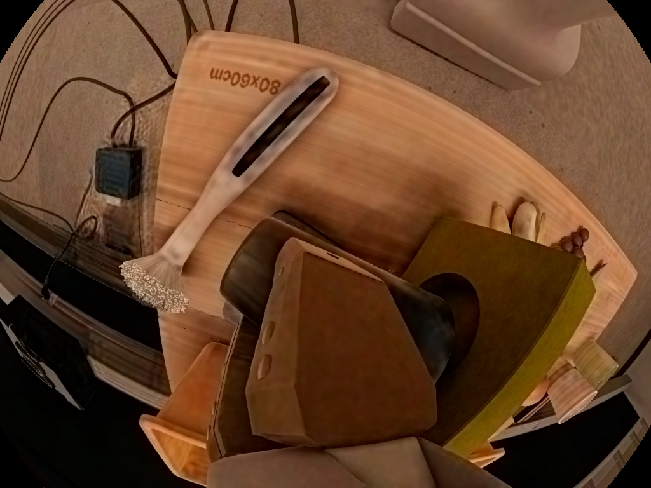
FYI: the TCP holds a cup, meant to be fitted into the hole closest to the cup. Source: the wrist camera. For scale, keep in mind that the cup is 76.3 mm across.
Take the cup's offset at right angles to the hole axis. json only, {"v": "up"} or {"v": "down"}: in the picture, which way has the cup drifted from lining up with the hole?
{"v": "down"}
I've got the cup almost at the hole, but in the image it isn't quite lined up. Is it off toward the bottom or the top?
bottom
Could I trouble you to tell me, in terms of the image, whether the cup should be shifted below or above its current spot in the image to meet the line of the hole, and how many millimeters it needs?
Above, 20 mm
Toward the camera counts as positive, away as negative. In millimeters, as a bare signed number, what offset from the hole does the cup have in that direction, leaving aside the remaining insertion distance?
5
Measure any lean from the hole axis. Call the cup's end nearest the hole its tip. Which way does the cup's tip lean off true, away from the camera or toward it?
Toward
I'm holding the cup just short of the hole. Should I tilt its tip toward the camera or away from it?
Away from the camera.
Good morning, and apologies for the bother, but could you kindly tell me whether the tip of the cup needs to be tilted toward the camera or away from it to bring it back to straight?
Away
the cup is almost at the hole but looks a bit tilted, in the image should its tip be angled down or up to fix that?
its tip should be angled up.
